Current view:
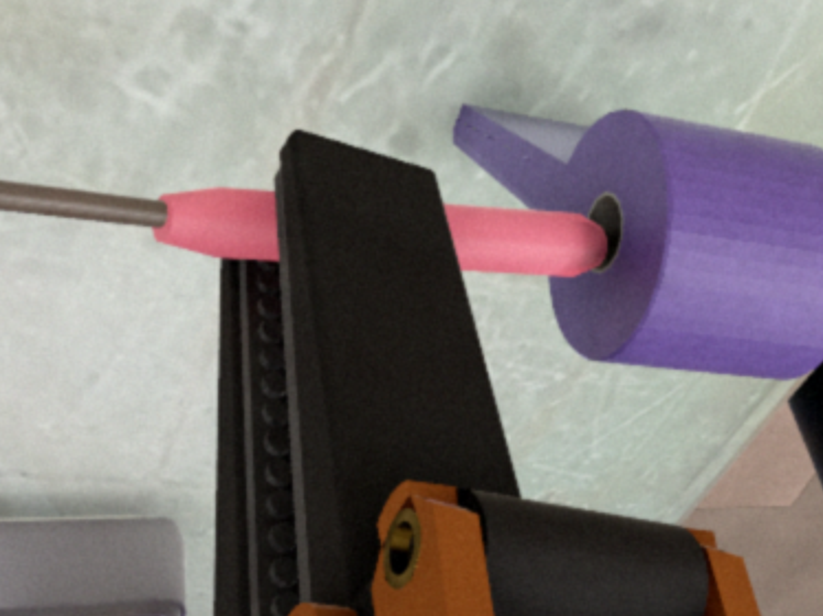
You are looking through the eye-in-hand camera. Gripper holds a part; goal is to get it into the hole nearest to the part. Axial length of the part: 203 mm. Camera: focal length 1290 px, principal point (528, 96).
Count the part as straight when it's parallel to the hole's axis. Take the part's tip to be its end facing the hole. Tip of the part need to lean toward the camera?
Yes

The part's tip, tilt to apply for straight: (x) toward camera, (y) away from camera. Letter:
x

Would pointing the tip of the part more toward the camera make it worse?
No

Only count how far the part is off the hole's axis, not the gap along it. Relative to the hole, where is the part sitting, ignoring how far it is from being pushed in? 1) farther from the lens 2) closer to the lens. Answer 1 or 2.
2

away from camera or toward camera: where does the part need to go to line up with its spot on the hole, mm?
away from camera, 3 mm

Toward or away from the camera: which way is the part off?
Toward the camera

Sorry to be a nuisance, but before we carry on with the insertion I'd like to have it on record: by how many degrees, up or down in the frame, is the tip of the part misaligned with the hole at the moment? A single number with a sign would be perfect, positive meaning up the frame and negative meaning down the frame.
+2.1°

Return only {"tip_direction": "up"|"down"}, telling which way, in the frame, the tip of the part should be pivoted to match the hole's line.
{"tip_direction": "down"}

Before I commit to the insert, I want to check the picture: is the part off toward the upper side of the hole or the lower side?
It's off toward the lower side in the picture.

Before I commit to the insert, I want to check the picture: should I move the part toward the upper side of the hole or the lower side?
Move it toward the upper side in the picture.

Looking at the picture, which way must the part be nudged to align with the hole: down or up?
Up
